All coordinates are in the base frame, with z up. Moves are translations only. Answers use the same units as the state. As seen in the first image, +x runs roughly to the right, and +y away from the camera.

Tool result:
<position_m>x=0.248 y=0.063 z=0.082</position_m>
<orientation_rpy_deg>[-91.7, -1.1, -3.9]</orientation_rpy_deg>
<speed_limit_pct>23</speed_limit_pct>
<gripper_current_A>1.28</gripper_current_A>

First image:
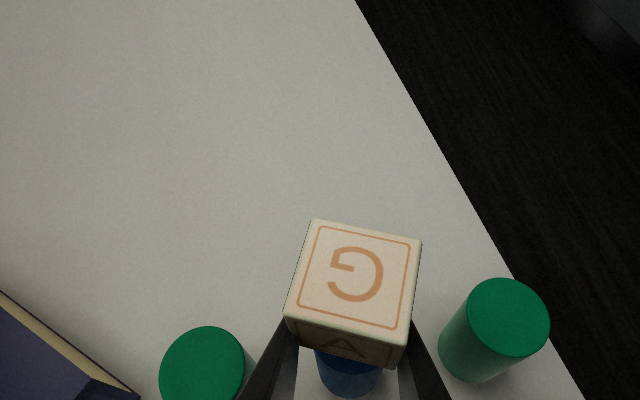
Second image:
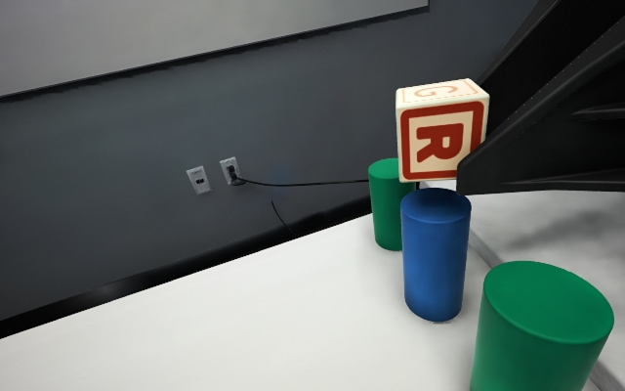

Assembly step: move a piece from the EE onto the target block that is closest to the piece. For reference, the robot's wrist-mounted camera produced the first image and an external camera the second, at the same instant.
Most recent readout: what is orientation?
[-91.7, -1.1, -3.9]
